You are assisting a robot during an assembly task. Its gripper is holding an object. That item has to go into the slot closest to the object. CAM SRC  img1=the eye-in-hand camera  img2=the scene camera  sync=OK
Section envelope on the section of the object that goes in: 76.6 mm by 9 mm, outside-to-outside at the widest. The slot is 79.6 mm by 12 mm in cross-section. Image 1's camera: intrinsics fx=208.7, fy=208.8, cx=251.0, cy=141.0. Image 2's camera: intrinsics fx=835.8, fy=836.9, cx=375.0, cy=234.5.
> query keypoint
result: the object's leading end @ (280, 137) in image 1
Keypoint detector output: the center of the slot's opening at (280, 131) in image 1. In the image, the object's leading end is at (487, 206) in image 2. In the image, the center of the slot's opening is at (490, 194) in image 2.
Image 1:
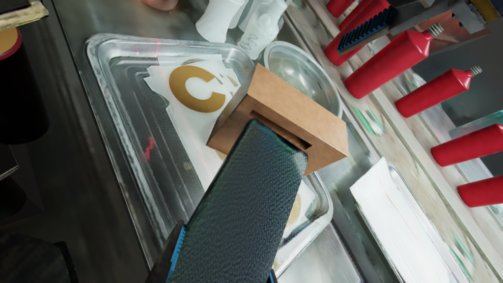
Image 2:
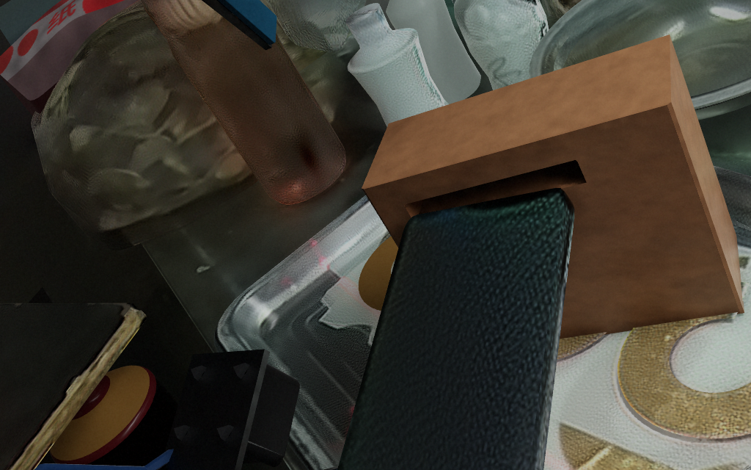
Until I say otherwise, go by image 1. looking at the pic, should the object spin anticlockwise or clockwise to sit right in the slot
clockwise
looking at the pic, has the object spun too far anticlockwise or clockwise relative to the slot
anticlockwise
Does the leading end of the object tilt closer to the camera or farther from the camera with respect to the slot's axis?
Closer
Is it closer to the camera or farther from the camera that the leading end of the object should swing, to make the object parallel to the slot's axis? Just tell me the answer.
Farther
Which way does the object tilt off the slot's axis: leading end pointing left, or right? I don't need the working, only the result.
Right
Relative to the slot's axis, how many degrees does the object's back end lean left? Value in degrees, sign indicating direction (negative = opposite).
13
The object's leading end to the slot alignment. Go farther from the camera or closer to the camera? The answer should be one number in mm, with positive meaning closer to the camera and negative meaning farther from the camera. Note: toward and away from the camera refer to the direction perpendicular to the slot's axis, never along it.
-0.3
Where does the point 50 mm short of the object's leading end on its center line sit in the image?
(261, 178)
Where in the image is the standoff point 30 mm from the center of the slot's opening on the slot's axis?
(277, 153)
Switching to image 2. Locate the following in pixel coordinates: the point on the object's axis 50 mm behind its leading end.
(466, 310)
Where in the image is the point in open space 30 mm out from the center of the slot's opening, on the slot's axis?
(480, 240)
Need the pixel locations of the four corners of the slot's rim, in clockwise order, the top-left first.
(403, 204), (576, 159), (586, 182), (415, 224)
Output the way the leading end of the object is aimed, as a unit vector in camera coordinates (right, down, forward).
[0.24, -0.82, 0.52]
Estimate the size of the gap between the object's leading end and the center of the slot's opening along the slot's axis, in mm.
8.9 mm
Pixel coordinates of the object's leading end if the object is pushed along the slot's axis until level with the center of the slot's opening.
(490, 193)
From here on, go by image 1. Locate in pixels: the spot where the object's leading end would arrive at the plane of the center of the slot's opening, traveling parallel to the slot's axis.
(281, 131)
